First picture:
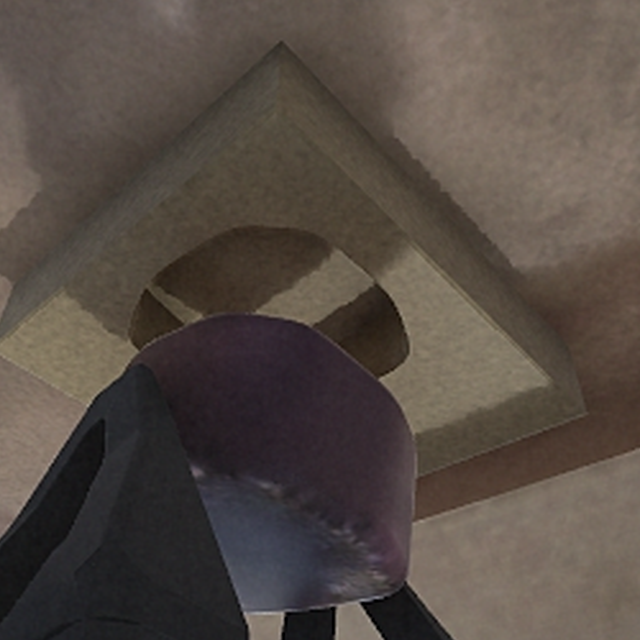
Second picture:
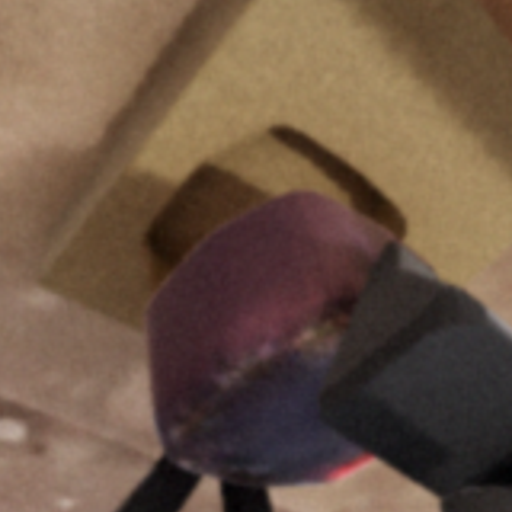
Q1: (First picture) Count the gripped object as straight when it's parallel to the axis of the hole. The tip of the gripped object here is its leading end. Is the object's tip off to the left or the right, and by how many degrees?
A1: The right, 8°
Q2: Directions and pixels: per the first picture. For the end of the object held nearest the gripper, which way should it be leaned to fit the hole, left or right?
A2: right
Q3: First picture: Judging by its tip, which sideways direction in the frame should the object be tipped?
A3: Left
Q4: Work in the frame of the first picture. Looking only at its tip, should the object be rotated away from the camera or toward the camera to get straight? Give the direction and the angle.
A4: Away from the camera, 2°
